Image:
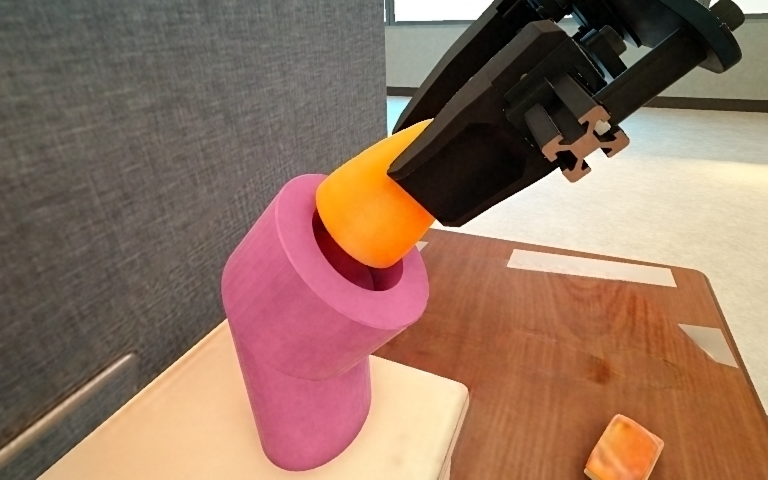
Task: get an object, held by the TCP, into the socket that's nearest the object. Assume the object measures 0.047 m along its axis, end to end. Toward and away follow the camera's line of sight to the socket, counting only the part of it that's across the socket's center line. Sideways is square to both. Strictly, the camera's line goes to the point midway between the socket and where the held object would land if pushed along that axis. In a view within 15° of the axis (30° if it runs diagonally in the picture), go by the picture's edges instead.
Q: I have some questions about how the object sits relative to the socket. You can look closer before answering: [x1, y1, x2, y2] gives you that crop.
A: [230, 140, 450, 360]
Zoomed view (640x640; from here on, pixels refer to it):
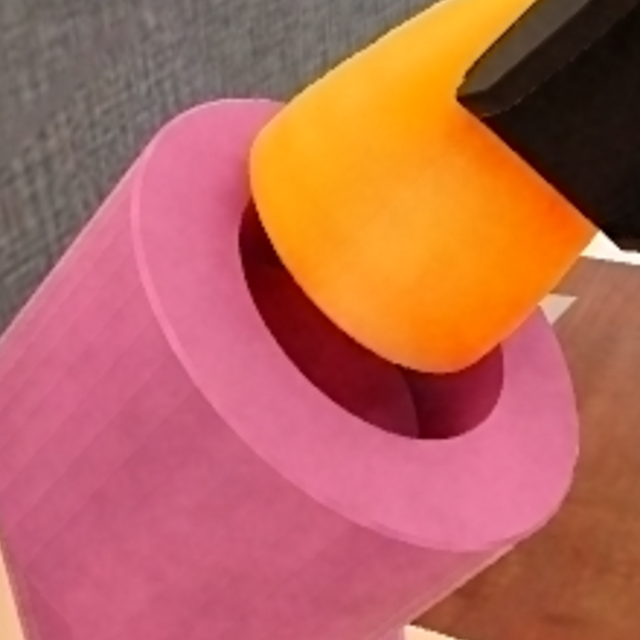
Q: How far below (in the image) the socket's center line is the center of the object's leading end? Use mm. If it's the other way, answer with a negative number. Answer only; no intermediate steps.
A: -5.1
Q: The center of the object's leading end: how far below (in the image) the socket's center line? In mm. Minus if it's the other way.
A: -5.1
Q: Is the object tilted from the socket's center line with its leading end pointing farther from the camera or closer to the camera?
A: Closer
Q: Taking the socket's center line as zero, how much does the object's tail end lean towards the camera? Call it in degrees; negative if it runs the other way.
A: -4
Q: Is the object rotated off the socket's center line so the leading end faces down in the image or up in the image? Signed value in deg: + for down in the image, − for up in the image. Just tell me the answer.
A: -3
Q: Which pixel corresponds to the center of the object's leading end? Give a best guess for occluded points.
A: (373, 247)
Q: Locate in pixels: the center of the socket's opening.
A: (380, 302)
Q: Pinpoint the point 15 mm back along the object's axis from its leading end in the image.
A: (462, 167)
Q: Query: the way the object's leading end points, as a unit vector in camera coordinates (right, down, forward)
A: [-0.68, 0.57, 0.46]
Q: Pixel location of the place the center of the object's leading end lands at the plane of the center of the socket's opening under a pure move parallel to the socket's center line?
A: (356, 265)
